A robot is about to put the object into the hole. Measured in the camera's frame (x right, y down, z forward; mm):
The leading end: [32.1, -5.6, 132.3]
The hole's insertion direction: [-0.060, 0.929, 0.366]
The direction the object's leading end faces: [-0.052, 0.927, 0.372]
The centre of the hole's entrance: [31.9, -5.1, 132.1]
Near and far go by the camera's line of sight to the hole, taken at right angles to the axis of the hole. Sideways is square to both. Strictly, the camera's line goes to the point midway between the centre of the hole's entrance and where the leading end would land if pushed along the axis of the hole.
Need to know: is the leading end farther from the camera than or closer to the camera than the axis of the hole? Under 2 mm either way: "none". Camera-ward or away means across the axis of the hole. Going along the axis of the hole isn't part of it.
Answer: none
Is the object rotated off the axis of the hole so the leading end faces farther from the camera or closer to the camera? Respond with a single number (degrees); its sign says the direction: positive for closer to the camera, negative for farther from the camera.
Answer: -0.5
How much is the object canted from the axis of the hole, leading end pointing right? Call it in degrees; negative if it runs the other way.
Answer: +0.3
